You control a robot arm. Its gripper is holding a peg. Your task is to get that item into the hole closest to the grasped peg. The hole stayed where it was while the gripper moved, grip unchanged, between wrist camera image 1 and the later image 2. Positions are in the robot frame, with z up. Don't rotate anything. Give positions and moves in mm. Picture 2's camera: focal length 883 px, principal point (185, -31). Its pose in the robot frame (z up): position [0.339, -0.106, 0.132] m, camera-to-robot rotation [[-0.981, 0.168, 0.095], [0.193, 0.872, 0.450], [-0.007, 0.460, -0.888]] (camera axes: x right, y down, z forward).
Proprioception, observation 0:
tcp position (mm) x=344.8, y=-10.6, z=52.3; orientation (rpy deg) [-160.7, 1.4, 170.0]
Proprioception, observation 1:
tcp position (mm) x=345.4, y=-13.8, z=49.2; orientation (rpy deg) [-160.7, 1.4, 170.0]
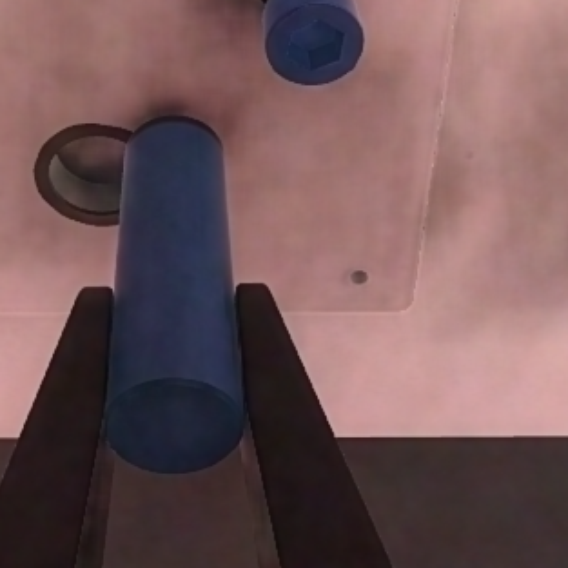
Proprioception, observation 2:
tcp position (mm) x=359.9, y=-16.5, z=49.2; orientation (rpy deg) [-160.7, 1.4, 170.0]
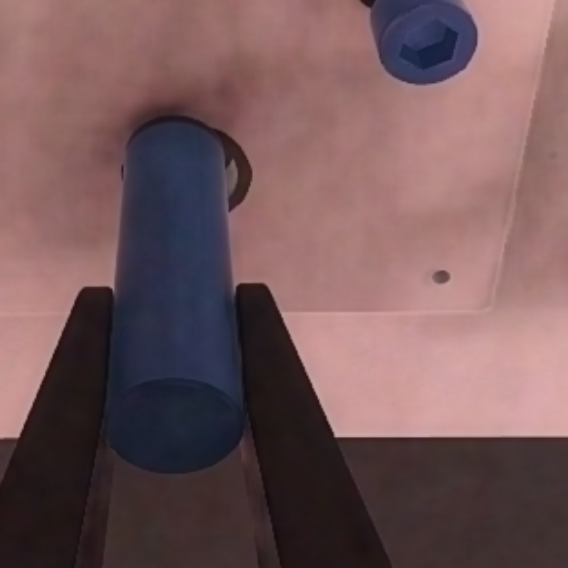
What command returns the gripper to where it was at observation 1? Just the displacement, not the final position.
x=-14.5, y=2.7, z=0.0

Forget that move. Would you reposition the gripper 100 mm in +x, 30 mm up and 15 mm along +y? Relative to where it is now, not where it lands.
x=100.0, y=15.0, z=30.0

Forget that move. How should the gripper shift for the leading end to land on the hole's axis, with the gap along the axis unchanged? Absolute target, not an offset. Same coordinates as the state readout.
x=359.2, y=-9.4, z=49.2
